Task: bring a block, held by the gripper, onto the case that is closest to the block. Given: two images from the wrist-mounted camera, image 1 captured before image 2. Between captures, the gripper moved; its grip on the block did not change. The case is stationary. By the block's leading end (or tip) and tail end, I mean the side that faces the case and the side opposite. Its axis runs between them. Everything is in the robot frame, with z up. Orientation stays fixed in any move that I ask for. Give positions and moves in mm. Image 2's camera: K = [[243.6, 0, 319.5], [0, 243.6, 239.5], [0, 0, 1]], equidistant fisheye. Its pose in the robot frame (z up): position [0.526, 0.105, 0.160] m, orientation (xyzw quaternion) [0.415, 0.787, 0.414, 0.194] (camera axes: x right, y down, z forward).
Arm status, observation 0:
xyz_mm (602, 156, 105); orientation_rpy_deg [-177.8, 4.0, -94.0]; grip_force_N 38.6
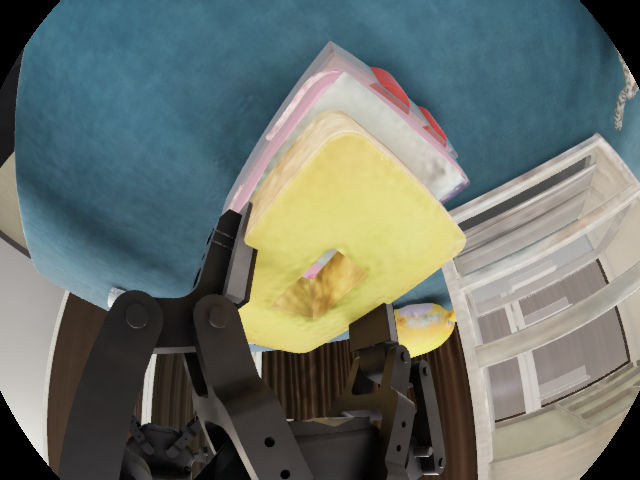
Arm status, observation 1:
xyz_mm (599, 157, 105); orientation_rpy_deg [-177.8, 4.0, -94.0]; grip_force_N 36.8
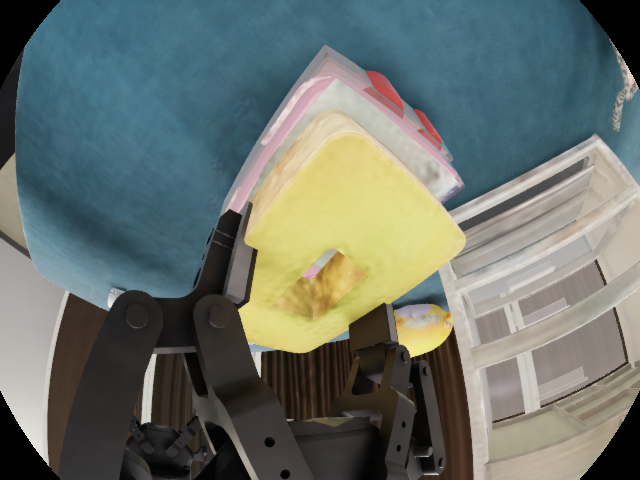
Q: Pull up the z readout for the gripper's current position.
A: 105 mm
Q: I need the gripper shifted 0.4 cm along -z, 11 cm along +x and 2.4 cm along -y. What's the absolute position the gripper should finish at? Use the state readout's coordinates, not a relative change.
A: (709, 133, 101)
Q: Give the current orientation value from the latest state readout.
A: [-177.8, 4.0, -94.0]
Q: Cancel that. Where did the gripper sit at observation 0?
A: (602, 156, 105)
